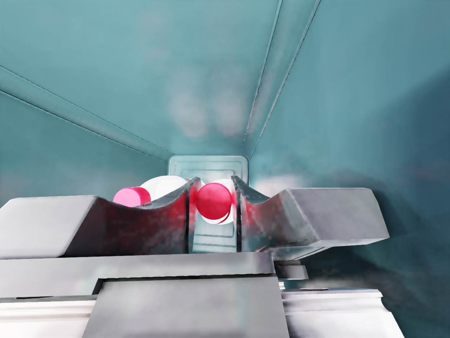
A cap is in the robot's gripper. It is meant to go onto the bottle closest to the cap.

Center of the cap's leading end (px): [214, 199]
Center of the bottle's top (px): [213, 210]
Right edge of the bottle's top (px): [226, 210]
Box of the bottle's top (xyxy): [200, 197, 226, 224]
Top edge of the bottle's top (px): [213, 197]
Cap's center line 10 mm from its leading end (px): [213, 200]
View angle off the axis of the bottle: 15°
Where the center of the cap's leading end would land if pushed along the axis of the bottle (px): [215, 199]
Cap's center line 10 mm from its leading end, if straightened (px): [212, 200]

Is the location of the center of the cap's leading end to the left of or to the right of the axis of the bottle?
Right

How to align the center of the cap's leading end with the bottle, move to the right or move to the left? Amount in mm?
Left, 2 mm

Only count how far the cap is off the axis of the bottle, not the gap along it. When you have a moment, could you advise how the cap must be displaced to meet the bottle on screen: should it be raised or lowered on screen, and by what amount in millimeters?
Lowered, 11 mm

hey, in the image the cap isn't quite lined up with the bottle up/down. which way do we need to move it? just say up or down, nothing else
down
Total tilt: 5°
